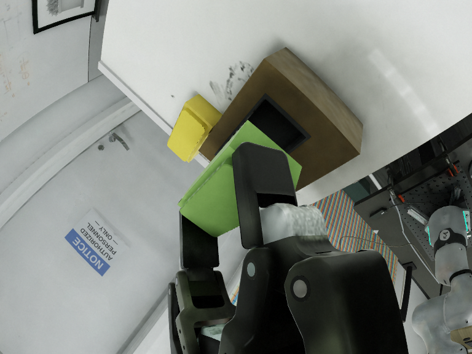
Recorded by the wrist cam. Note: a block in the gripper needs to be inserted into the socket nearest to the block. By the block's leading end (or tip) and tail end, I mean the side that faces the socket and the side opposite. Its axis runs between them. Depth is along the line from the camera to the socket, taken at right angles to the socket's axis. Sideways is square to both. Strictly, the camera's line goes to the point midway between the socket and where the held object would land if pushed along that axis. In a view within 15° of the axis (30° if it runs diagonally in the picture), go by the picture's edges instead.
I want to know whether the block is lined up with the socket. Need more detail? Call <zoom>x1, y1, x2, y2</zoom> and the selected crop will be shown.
<zoom>130, 40, 370, 280</zoom>
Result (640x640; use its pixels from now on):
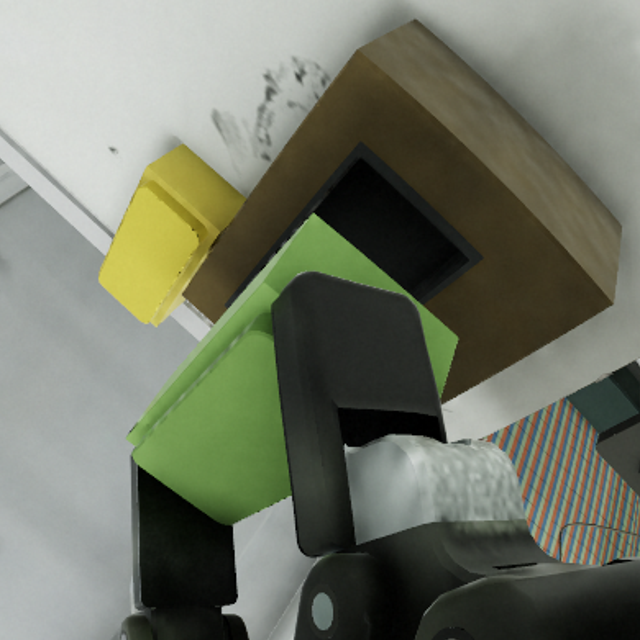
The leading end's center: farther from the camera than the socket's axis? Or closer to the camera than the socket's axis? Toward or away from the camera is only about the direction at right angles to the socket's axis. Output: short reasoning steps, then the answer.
Leading end at (288, 362), socket at (334, 284)
Gap along the axis ≈ 34.6 mm
Pushed straight in, it lands at (358, 271)
Its miss has a component of 25.0 px closer to the camera
Scale that way ≈ 3.07 px/mm
Offset = 25.0 / 3.07 = 8.1 mm
So: closer
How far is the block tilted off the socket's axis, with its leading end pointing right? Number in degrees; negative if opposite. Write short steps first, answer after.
Leading end at (288, 362)
20 mm back along its center line: (245, 436)
If it were straight, that would be at (235, 431)
The difference has a component of 11.1 px right
At about 5.59 px/mm, that's 11.1 / 5.59 = 2.0 mm
Its tail end leans asin(2.0 / 20) = 6° that way, so its leading end points left
So: -6
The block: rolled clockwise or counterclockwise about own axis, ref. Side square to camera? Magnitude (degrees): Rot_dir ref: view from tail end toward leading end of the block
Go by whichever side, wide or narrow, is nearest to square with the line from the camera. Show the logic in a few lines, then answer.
Across its leading end, its midline runs from (225, 312) to (349, 409)
Square to the camera, that would run from (219, 322) to (358, 402)
So it's rolled about 13° clockwise
So: 13 deg clockwise
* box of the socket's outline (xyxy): [231, 154, 470, 379]
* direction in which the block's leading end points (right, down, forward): [0.39, -0.67, 0.64]
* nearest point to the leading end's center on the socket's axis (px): (263, 373)
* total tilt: 6 deg
